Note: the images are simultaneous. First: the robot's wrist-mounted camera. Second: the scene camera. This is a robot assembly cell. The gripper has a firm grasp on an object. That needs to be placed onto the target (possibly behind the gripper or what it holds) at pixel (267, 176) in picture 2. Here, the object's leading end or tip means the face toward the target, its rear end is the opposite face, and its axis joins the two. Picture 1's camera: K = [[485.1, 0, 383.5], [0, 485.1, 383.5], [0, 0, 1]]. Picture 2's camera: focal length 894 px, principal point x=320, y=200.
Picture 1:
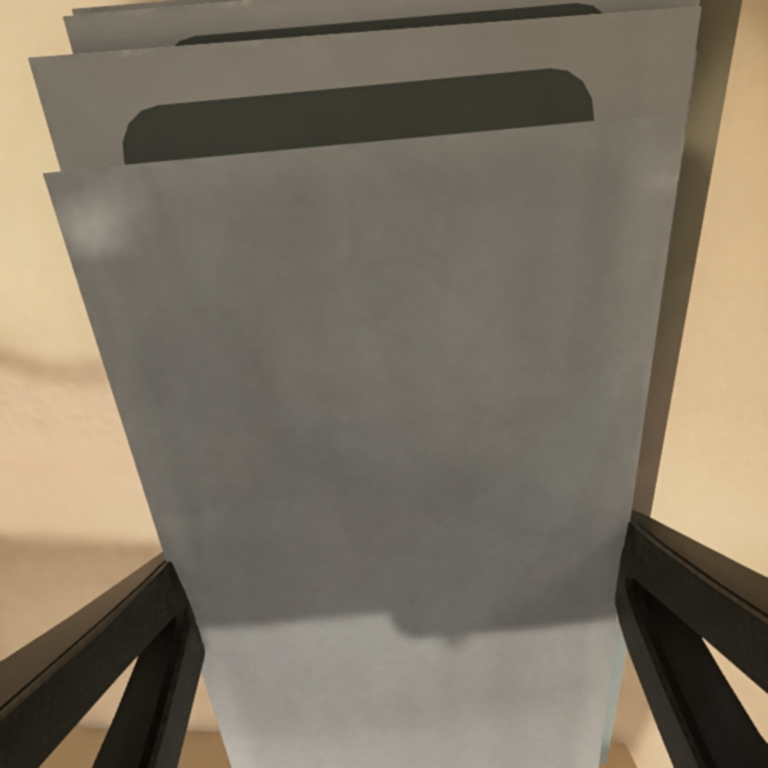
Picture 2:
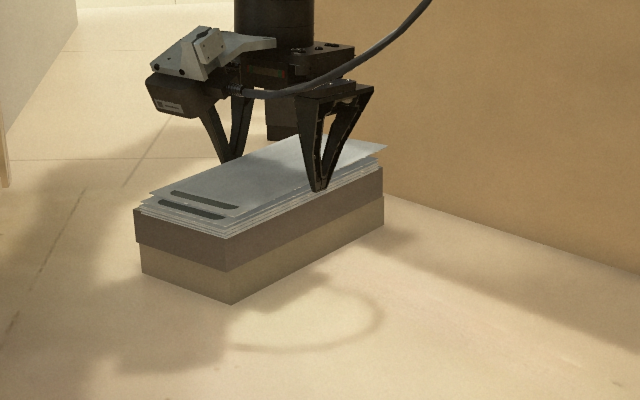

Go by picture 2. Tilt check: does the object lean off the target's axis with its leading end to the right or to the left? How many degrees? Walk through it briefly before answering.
Leading end at x=274, y=169
10 mm back along its center line: x=274, y=156
If it were straight, that would be at x=274, y=156
The difference has a component of 0.2 px to the left
At about 1.33 px/mm, that's 0.2 / 1.33 = 0.2 mm
Its rear end leans asin(0.2 / 10) = 1° that way, so its leading end points to the right
Final answer: right, 1 degree
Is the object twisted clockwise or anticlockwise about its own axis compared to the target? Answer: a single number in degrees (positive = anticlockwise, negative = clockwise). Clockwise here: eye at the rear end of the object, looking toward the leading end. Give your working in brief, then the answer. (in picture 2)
Across its leading end, its midline runs from x=234, y=160 to x=318, y=179
Matched to the target, that would run from x=234, y=160 to x=318, y=179
So it's rolled about 0°
Final answer: 0
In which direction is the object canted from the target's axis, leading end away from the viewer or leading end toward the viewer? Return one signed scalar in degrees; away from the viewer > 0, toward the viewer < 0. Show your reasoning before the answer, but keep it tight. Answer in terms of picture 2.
If it were straight, the object would be seen about 72° from end-on
It's seen about 71° from end-on
Its rear end leans 72 - 71 = 1° toward the viewer, so its leading end points away from the viewer
Final answer: 1
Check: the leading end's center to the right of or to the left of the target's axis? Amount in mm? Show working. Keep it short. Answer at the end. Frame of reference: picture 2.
Leading end at x=274, y=169, target at x=267, y=176
Gap along the axis ≈ 5.1 mm
Pushed straight on, it lands at x=275, y=175
Its miss has a component of 7.2 px to the right
Scale that way ≈ 1.33 px/mm
Offset = 7.2 / 1.33 = 5.4 mm
Final answer: right, 5.4 mm
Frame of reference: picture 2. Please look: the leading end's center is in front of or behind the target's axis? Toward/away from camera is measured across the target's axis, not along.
behind
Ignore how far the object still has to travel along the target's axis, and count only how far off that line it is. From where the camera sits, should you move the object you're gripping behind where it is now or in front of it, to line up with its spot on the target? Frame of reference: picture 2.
In front
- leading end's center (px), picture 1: x=405, y=584
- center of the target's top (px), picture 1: x=419, y=546
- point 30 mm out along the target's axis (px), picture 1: x=440, y=694
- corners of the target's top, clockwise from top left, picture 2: x=142, y=198, x=297, y=140, x=379, y=157, x=229, y=223
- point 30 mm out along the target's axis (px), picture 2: x=266, y=138
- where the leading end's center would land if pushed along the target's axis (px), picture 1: x=403, y=564
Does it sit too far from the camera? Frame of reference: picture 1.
Yes.
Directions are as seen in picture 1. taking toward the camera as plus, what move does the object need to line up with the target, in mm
+4.2 mm
